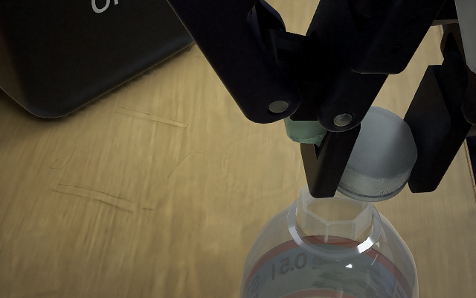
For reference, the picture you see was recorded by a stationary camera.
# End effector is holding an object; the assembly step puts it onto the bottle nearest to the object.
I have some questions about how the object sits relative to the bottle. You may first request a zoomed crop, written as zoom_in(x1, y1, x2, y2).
zoom_in(240, 70, 460, 290)
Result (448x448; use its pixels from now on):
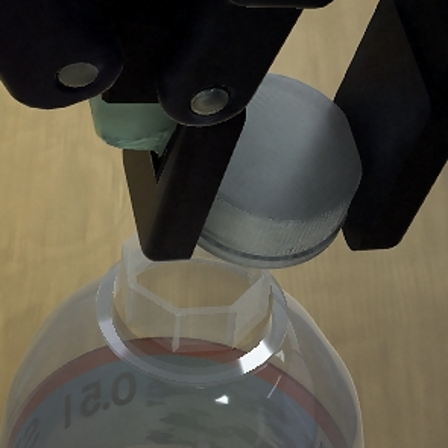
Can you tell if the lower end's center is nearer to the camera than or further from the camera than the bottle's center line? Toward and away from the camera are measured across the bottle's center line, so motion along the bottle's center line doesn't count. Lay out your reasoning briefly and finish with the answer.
Lower end at x=252, y=188, bottle at x=195, y=260
Gap along the axis ≈ 9.3 mm
Pushed straight on, it lands at x=247, y=231
Its miss has a component of 34.9 px further from the camera
Scale that way ≈ 4.58 px/mm
Offset = 34.9 / 4.58 = 7.6 mm
=> Further
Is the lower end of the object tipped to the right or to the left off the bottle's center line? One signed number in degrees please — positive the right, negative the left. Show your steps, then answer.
Lower end at x=252, y=188
10 mm back along its center line: x=269, y=151
If it were straight, that would be at x=258, y=140
The difference has a component of 11.7 px to the right
At about 6.83 px/mm, that's 11.7 / 6.83 = 1.7 mm
Its tail end leans asin(1.7 / 10) = 10° that way, so its lower end points to the left
=> -10
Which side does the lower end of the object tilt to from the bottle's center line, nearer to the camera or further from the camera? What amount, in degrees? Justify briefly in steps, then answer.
If it were straight, the object would be seen about 47° from end-on
It's seen about 37° from end-on
Its tail end leans 47 - 37 = 10° nearer to the camera, so its lower end points further from the camera
=> Further, 10°
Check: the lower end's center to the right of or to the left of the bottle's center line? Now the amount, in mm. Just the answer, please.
Right, 7.5 mm
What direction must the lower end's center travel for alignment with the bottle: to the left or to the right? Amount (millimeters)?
Left, 7.5 mm
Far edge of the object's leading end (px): x=262, y=115
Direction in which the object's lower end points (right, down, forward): [-0.11, 0.56, 0.82]
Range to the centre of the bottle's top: 23.5 cm
